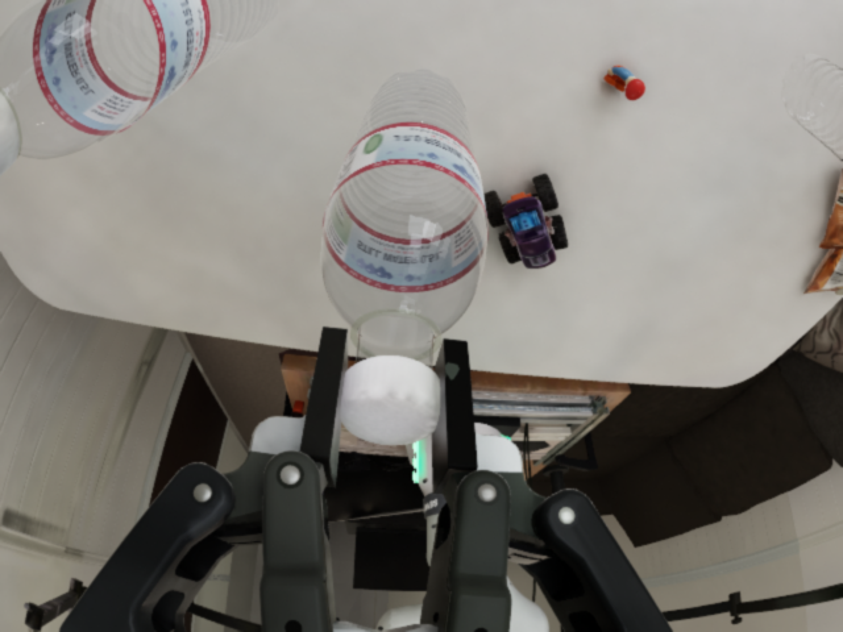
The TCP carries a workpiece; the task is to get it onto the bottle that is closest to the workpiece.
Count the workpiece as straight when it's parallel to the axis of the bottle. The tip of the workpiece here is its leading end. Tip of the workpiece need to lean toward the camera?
Yes
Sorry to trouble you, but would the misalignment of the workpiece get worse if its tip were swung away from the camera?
Yes
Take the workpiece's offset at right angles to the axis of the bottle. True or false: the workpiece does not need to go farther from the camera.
True
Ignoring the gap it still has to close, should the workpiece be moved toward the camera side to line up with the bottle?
Yes
